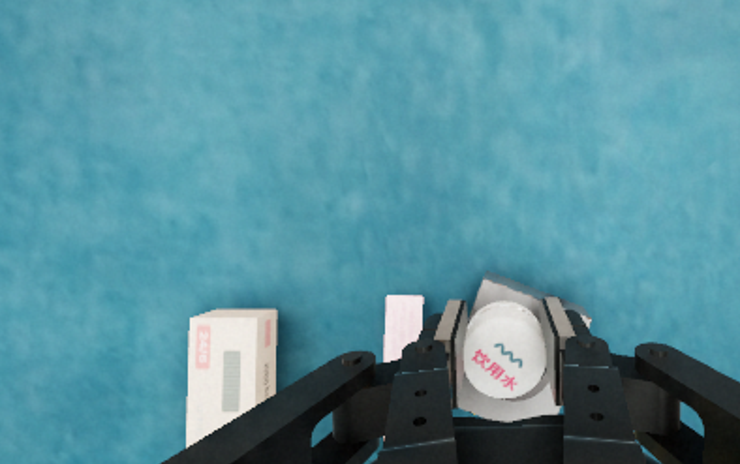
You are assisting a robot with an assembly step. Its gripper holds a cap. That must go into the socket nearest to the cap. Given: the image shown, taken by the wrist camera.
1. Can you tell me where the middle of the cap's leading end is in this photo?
[504, 339]

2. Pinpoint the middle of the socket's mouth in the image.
[514, 360]

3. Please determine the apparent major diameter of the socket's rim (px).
81 px

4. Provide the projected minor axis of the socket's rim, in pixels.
79 px

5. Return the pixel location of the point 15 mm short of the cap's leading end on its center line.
[504, 357]

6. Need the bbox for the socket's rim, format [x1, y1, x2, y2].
[475, 320, 554, 401]

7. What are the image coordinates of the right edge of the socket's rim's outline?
[554, 361]

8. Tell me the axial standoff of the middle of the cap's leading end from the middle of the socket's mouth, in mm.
4.3 mm

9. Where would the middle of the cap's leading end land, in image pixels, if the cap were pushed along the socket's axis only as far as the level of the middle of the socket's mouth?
[504, 335]

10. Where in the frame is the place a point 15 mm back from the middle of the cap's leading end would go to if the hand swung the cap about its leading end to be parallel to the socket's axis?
[503, 352]

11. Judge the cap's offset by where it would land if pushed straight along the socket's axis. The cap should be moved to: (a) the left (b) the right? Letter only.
b

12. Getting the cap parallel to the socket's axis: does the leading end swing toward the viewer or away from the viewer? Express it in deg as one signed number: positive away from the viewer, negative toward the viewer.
+8

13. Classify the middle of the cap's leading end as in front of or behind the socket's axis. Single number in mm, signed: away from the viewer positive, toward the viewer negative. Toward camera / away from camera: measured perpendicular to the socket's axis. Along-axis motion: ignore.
-10.0

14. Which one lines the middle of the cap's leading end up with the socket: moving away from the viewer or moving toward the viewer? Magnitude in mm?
away, 10.0 mm
